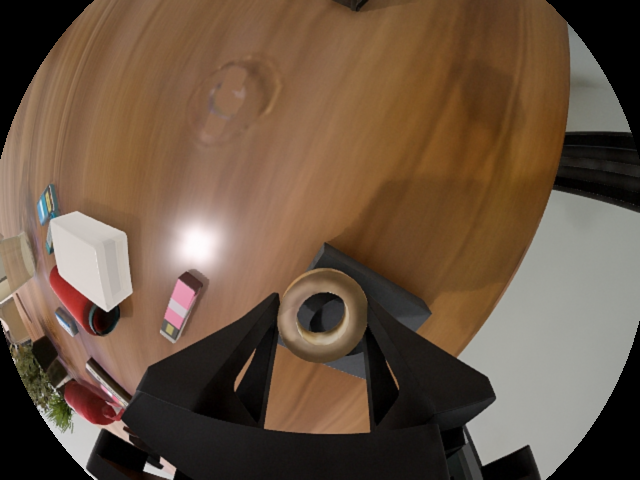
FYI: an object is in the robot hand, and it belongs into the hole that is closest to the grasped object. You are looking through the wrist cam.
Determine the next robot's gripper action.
Tilt the object's rear end 21.2 degrees farther from the camera, pivoting on its leading end. Move the object 15 mm right and 24 mm farther from the camera. Then slide it straight in.
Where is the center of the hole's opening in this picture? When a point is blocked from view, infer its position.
(347, 329)
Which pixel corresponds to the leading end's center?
(320, 310)
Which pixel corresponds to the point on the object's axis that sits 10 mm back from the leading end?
(319, 314)
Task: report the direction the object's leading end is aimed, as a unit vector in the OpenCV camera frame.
[0.03, 0.07, 1.00]
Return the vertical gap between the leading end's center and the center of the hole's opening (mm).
12
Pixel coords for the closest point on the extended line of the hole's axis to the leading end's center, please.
(348, 341)
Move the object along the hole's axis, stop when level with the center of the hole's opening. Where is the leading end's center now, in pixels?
(320, 298)
